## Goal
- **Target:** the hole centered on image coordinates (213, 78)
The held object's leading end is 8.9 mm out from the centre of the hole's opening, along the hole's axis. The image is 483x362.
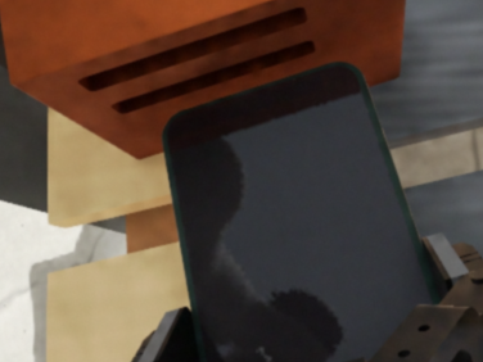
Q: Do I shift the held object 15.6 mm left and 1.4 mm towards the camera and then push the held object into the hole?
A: No. Tilt the held object's back end 7 degrees away from the camera, pivoting on its leading end. Then make that move, and guide it straight in.
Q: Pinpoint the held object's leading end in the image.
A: (258, 90)
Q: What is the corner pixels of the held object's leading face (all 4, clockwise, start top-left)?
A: (170, 111), (342, 56), (345, 69), (179, 121)
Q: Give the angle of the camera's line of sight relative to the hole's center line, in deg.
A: 64 degrees
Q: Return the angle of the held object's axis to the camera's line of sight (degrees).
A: 59 degrees
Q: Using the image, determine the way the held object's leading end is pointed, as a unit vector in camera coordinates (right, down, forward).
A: [-0.24, -0.90, 0.37]
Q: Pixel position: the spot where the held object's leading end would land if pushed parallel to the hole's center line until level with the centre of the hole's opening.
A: (252, 70)
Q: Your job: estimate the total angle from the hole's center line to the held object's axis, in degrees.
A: 7 degrees
